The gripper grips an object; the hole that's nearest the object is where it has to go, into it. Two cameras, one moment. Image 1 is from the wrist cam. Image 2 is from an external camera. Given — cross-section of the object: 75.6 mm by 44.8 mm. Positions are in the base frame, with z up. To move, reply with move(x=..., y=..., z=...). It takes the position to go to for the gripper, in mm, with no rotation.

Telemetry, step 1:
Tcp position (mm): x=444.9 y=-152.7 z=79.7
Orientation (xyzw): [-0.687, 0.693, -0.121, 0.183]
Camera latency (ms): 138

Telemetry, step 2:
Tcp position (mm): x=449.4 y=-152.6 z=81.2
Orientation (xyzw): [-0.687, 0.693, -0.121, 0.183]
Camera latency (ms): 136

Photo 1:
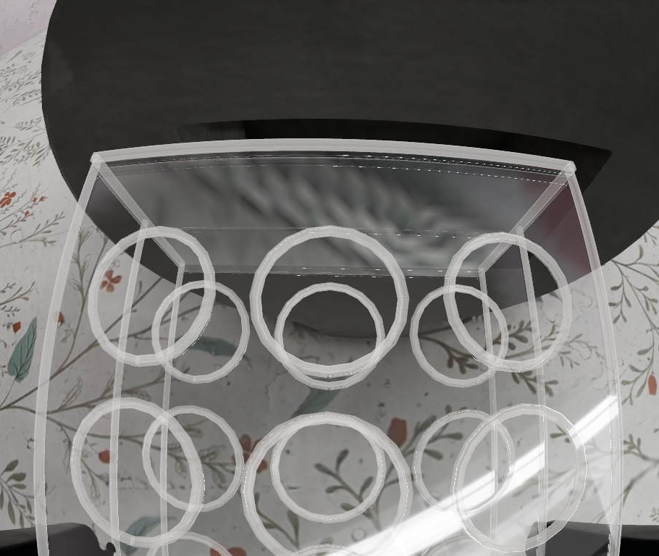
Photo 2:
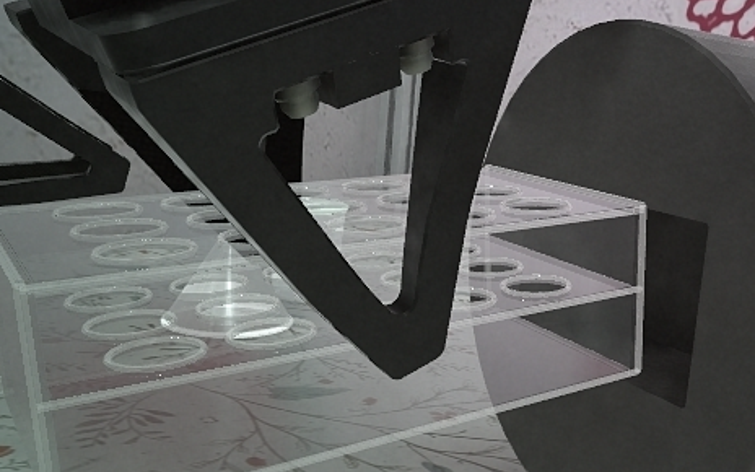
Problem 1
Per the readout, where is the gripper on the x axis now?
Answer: 449.4 mm
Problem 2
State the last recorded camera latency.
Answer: 136 ms
